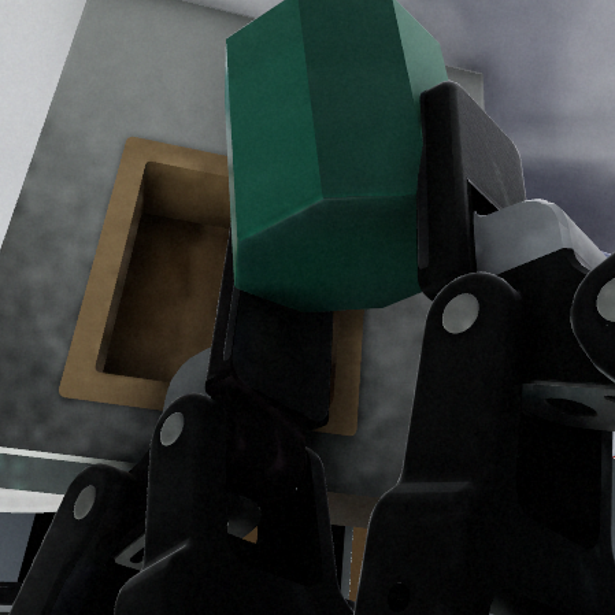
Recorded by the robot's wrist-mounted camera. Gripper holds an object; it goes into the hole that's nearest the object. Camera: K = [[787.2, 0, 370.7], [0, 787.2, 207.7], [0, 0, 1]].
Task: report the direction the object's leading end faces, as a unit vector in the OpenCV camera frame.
[-0.17, 0.53, 0.83]
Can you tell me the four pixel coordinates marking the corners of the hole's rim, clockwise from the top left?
(146, 160), (348, 201), (332, 405), (93, 371)
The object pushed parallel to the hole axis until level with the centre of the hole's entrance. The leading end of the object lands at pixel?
(309, 255)
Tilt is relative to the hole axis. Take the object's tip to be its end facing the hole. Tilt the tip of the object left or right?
Left
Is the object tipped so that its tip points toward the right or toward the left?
Its tip points toward the right.
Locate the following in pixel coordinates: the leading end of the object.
(328, 215)
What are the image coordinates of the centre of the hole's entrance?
(235, 277)
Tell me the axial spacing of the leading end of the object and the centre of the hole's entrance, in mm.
16.6
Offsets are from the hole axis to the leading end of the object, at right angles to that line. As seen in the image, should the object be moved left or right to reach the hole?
Left
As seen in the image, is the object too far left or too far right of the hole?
Too far right
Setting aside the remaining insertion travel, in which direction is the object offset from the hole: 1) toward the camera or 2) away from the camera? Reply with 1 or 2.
2
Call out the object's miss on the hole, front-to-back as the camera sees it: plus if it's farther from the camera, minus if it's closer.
+10.6 mm
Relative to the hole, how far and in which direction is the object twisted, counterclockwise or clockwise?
It's twisted 11° counterclockwise.
